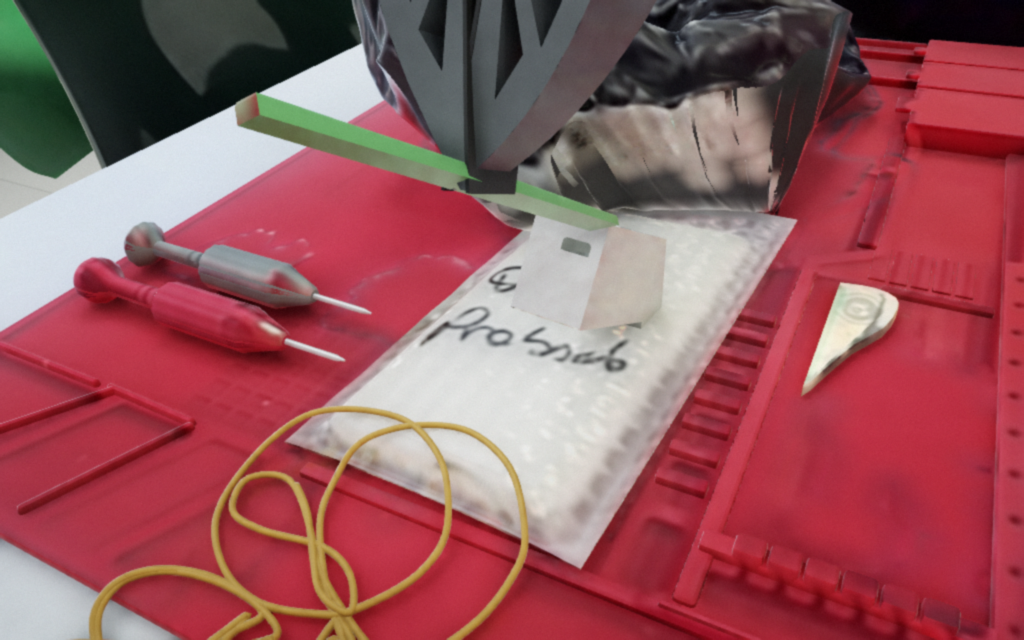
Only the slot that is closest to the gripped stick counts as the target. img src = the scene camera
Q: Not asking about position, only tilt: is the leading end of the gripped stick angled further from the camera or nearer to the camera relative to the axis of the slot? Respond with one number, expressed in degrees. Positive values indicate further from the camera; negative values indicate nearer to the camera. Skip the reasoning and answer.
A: +1

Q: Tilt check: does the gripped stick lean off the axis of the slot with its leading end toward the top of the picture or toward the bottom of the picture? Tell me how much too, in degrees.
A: 1° down

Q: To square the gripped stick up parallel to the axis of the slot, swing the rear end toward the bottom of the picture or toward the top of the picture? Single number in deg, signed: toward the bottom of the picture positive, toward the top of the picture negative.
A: +1

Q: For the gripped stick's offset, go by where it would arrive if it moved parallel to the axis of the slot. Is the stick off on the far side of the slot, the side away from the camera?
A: No

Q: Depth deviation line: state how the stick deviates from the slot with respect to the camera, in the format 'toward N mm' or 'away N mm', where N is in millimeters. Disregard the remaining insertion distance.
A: toward 6.6 mm

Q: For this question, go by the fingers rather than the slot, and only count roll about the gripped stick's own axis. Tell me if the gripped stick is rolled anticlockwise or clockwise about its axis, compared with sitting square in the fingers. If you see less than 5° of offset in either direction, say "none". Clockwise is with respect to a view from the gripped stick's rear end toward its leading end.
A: Anticlockwise

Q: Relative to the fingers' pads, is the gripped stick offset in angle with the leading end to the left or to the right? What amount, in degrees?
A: 1° left

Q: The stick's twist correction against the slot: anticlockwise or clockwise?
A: The twist correction is clockwise.

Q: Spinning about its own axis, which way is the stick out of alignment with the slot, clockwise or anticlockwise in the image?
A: It's out anticlockwise.

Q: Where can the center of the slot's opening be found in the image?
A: (576, 246)

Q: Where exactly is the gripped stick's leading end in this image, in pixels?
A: (605, 222)

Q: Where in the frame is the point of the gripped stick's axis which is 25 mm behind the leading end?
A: (572, 212)

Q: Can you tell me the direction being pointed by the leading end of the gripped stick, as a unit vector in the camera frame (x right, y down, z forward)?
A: [0.39, -0.02, 0.92]

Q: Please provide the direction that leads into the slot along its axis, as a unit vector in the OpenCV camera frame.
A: [0.41, -0.03, 0.91]

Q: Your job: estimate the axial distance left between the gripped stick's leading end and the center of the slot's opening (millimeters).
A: 1.1

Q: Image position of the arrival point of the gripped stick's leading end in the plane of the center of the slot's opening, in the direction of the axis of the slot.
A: (607, 223)

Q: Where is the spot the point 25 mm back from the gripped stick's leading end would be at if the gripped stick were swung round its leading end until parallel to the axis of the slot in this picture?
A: (571, 213)
